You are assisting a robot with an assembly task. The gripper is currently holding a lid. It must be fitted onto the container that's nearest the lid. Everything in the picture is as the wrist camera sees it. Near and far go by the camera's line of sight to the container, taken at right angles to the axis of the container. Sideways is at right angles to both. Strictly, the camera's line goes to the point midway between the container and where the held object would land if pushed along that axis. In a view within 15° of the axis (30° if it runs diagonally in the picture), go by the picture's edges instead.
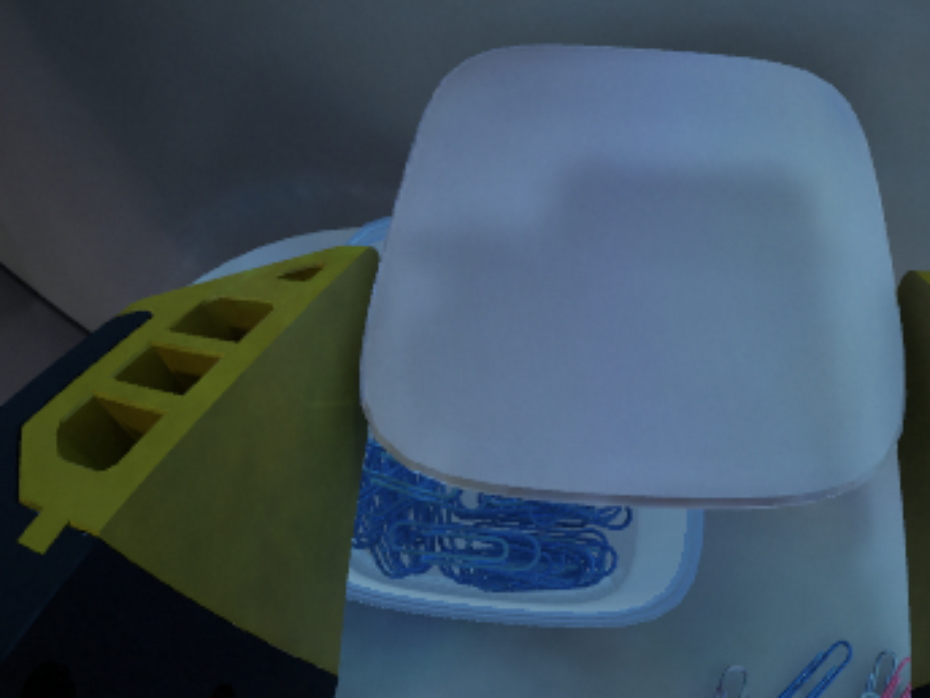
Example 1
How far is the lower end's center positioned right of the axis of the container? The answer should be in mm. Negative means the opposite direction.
9.3
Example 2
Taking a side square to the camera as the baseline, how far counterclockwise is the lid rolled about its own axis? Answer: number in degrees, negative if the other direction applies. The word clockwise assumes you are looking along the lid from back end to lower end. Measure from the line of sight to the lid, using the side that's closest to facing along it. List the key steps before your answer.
Across its lower end, its midline runs from (398, 232) to (878, 261)
Square to the camera, that would run from (403, 218) to (880, 276)
So it's rolled about 4° counterclockwise
Final answer: 4
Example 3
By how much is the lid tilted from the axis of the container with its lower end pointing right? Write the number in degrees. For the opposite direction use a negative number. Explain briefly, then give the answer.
Lower end at (641, 248)
10 mm back along its center line: (645, 215)
If it were straight, that would be at (660, 213)
The difference has a component of 13.3 px left
At about 6.87 px/mm, that's 13.3 / 6.87 = 1.9 mm
Its back end leans asin(1.9 / 10) = 11° that way, so its lower end points right
Final answer: 11
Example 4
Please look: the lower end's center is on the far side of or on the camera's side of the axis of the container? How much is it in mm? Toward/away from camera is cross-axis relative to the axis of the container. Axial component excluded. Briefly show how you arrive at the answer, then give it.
Lower end at (641, 248), container at (505, 406)
Gap along the axis ≈ 26.8 mm
Pushed straight on, it lands at (602, 319)
Its miss has a component of 120.0 px away from the camera
Scale that way ≈ 4.95 px/mm
Offset = 120.0 / 4.95 = 24.2 mm
Final answer: far side, 24.2 mm
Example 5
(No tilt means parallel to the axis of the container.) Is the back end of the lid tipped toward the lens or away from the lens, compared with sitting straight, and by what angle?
Toward the lens, 8°
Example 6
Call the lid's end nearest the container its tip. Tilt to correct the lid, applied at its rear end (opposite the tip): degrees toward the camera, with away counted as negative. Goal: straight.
-8°
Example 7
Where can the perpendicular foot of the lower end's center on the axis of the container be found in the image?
(523, 350)
